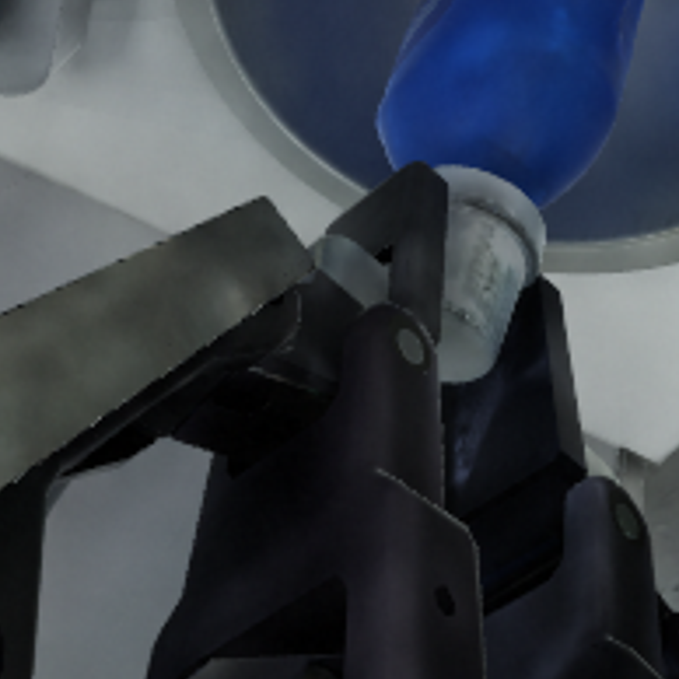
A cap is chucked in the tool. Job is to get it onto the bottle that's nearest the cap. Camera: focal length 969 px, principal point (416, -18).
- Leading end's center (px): (470, 220)
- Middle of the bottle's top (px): (484, 181)
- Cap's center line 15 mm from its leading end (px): (447, 292)
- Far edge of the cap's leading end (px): (458, 267)
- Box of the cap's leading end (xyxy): [397, 164, 546, 272]
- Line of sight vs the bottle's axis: 45°
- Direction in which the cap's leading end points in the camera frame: [0.28, -0.55, 0.79]
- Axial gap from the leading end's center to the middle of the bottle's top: 12 mm
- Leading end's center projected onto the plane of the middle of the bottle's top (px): (483, 169)

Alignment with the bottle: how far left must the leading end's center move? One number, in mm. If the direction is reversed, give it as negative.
-1

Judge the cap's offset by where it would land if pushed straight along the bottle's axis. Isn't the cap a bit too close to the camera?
Yes
